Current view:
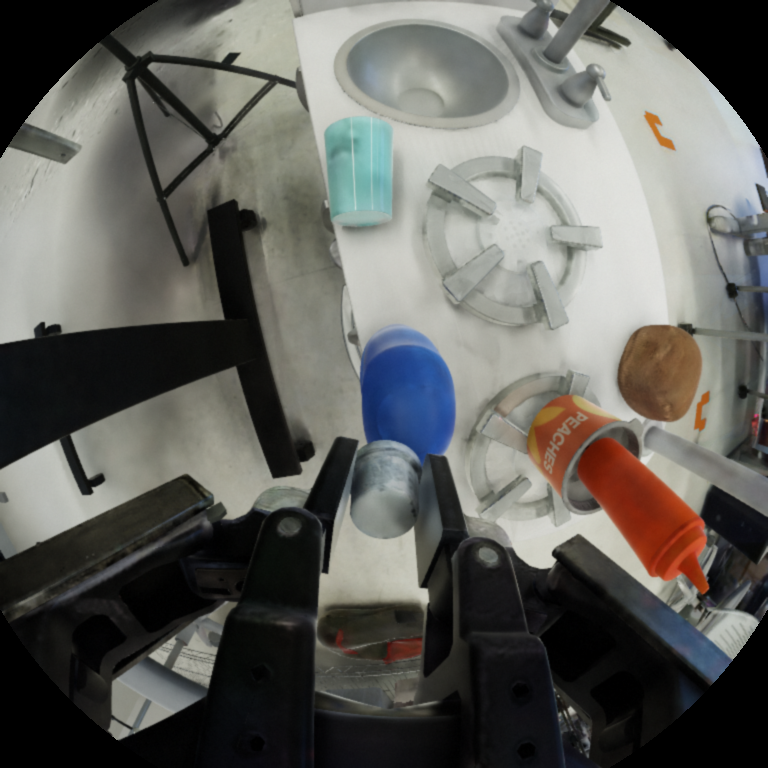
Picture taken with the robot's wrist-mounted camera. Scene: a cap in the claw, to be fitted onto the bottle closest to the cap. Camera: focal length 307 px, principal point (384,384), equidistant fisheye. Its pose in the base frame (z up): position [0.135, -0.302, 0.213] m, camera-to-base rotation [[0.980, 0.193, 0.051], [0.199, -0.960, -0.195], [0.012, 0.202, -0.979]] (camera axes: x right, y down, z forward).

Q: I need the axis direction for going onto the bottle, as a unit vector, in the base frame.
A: [0.00, 0.00, -1.00]
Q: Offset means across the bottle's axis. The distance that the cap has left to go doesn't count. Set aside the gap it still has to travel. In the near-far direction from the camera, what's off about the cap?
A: It's too far from the camera.
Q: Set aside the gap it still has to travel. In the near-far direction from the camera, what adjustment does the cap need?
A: Move it nearer the camera.
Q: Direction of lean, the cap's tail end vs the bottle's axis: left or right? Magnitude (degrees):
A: Left, 2°
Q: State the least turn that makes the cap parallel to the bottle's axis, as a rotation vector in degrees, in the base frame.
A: [-2, 1, 0]
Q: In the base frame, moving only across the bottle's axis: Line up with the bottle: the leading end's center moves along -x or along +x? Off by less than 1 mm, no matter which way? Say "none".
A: +x
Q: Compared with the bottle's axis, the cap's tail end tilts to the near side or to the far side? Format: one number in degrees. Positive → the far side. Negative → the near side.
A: 2
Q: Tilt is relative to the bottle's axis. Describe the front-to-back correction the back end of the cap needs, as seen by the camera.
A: Leaning toward the camera
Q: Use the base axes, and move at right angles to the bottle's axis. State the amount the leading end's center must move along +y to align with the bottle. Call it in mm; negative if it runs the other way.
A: 11.8
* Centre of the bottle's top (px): (413,435)
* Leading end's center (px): (385,472)
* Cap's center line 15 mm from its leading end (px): (384,496)
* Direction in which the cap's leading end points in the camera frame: [0.02, -0.23, 0.97]
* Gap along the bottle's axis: 9.9 mm
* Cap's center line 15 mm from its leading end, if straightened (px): (386,495)
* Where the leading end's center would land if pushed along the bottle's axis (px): (384,460)
